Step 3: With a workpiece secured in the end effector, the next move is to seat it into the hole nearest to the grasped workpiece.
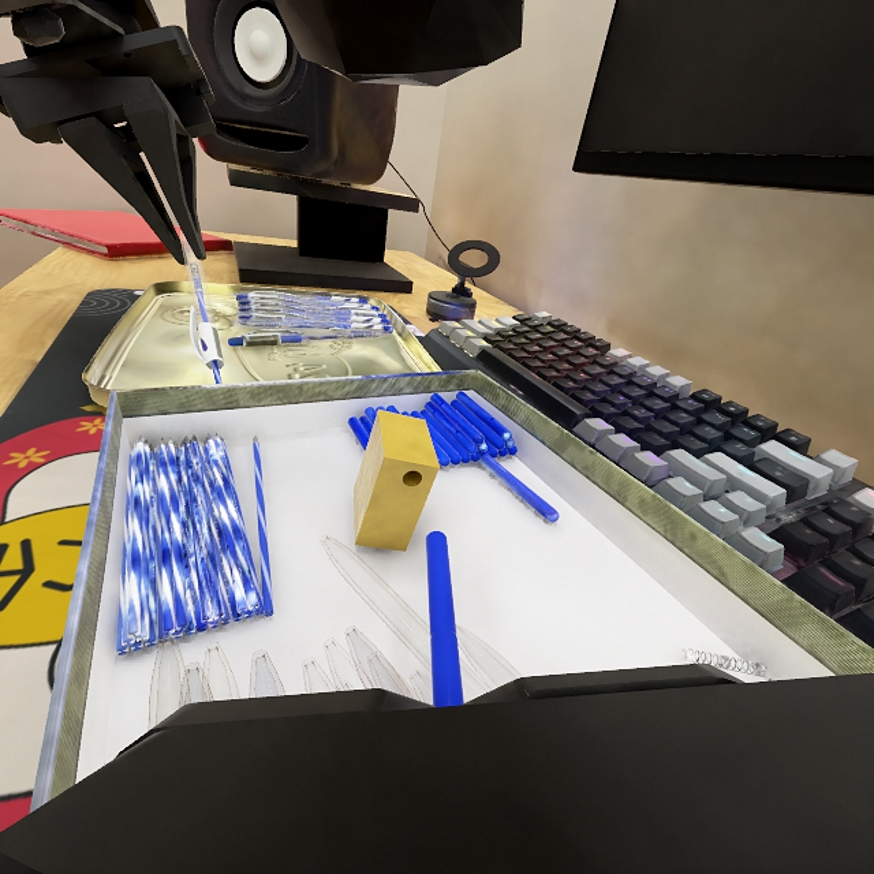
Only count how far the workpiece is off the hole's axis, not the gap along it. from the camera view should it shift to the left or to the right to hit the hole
to the left
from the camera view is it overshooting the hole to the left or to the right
to the right
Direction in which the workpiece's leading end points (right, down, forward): [-0.05, -0.51, 0.86]
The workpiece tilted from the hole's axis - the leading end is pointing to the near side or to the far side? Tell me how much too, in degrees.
1 degree to the far side
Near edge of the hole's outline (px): (410, 470)
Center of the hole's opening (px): (412, 478)
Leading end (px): (436, 538)
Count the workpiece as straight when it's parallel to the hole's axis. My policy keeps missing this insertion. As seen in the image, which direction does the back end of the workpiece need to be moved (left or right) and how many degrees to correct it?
Right, 7 degrees
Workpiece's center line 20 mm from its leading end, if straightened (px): (448, 590)
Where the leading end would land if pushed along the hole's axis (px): (420, 473)
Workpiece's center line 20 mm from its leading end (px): (440, 590)
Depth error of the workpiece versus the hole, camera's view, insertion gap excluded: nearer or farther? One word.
nearer
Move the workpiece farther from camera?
Yes
